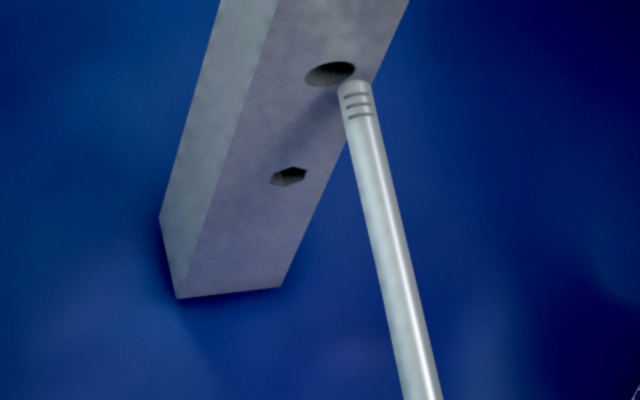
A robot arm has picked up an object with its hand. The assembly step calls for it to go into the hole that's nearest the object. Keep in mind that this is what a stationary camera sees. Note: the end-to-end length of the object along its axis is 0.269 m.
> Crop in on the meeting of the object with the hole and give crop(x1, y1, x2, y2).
crop(240, 20, 440, 220)
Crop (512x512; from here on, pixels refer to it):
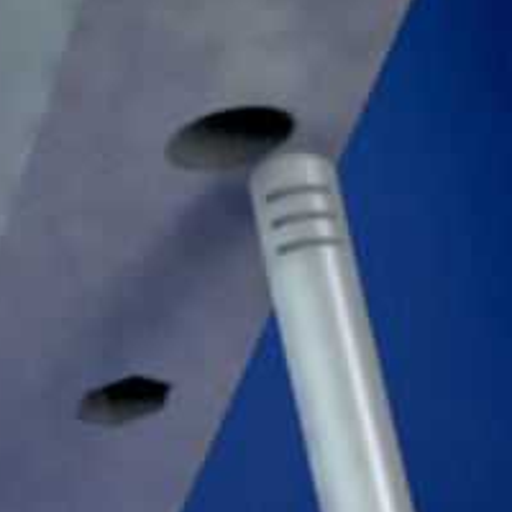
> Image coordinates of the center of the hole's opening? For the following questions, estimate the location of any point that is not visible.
(232, 137)
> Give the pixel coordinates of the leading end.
(289, 165)
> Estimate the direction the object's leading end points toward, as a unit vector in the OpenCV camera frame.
[-0.22, -0.91, 0.36]
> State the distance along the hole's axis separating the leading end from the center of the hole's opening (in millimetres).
3.0 mm
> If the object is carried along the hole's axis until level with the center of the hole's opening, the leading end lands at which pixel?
(281, 137)
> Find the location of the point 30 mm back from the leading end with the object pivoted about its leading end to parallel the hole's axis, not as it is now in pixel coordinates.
(371, 451)
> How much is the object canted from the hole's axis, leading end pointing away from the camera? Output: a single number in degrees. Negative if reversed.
-5
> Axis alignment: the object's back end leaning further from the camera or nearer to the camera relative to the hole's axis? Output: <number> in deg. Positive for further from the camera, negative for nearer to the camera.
5
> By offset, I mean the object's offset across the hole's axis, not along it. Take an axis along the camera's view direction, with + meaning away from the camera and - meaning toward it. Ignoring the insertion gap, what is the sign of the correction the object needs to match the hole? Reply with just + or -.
-
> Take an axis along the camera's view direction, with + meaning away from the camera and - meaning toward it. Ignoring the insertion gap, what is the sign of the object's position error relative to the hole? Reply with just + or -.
+
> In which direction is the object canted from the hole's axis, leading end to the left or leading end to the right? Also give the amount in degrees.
Right, 1°
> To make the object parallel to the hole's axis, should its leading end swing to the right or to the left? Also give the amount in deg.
Left, 1°
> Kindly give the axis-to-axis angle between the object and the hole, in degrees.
5°
